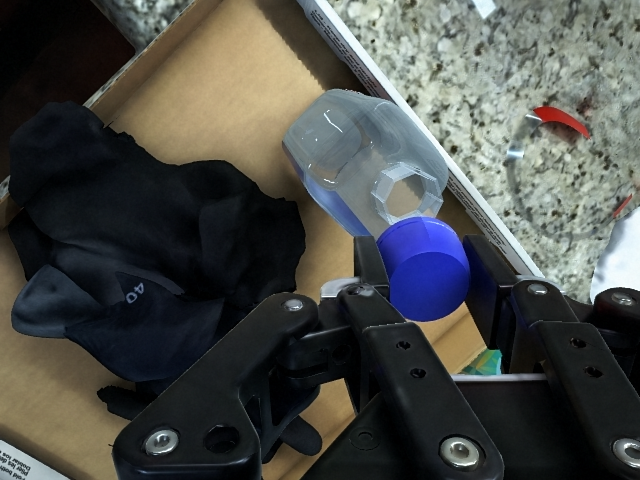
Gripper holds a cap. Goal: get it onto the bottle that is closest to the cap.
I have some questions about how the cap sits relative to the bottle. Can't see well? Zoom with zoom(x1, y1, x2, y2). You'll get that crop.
zoom(290, 130, 510, 350)
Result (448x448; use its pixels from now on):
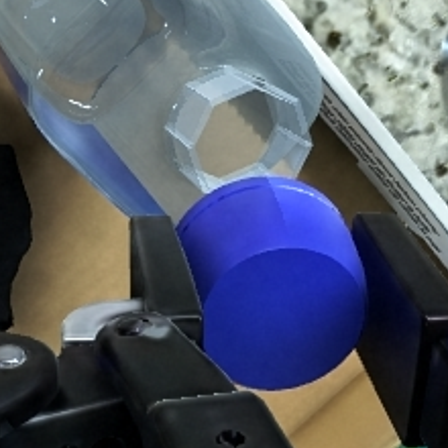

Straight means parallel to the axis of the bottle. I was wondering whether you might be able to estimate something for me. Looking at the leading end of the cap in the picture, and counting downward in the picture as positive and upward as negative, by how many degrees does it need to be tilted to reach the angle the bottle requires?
+5°

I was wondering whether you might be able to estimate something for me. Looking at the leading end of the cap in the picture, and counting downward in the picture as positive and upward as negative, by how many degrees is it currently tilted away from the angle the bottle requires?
-5°

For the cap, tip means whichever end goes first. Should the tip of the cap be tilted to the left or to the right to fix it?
The tip should be tilted to the left.

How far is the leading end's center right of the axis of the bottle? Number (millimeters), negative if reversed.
-9.5

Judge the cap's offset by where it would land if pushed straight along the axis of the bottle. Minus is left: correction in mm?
9.5 mm

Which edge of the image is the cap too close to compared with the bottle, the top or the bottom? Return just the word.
bottom

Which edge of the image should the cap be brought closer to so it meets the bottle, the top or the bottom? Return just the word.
top

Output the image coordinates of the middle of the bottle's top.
(250, 145)

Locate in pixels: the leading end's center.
(256, 259)

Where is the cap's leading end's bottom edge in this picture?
(249, 339)

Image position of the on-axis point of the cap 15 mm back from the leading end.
(273, 300)

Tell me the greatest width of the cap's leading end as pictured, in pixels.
187

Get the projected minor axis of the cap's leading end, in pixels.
160

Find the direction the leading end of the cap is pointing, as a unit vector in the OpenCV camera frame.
[-0.01, -0.41, 0.91]

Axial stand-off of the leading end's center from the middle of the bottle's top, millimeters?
31.0 mm

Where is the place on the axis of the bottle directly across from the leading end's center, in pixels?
(313, 190)

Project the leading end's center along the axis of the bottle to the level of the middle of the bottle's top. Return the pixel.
(202, 205)
